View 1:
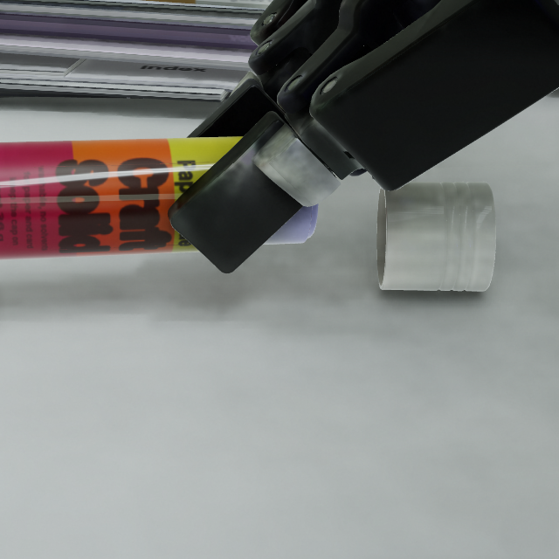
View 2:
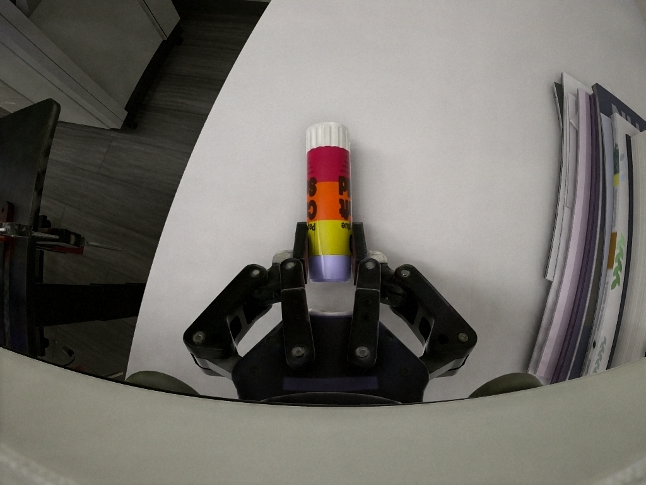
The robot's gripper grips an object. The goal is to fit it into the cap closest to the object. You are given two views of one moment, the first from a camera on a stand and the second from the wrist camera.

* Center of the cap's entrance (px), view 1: (381, 235)
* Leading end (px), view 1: (308, 191)
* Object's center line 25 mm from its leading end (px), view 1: (213, 194)
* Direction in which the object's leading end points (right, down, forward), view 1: [0.98, -0.05, 0.19]
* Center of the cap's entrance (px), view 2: (330, 312)
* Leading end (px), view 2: (330, 282)
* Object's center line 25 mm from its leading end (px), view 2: (329, 242)
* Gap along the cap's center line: 19.8 mm
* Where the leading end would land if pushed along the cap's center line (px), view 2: (324, 313)
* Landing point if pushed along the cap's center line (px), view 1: (384, 191)

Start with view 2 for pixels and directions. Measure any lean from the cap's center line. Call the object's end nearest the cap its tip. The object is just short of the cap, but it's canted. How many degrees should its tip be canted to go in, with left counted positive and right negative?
+11°

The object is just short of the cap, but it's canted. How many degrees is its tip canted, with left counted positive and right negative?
-11°

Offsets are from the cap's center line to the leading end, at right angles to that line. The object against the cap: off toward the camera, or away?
toward the camera

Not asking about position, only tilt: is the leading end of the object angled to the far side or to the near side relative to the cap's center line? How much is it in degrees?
1° to the far side
